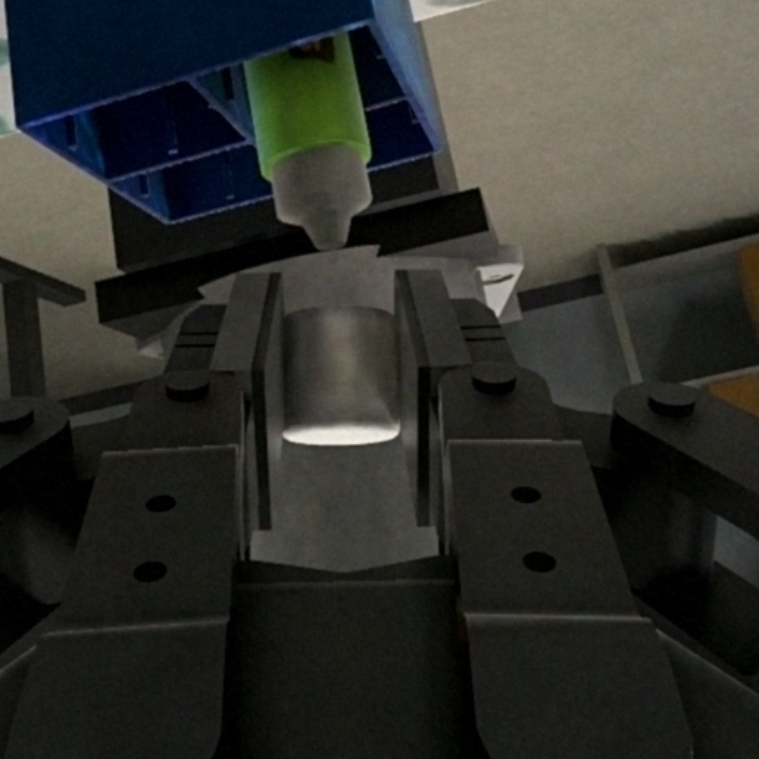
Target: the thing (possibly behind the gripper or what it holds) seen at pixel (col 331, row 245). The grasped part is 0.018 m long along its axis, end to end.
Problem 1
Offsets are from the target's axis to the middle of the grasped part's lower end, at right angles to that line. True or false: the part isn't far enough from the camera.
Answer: False
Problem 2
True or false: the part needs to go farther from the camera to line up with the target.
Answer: False
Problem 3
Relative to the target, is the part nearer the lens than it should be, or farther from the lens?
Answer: Farther
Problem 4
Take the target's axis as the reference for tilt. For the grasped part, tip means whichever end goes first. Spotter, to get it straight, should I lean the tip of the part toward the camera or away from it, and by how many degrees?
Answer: Toward the camera, 2°
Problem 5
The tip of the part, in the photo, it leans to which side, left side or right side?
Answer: right
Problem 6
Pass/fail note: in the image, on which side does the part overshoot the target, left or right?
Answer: Left
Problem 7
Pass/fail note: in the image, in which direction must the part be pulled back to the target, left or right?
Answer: Right
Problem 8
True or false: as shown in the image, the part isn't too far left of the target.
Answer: False
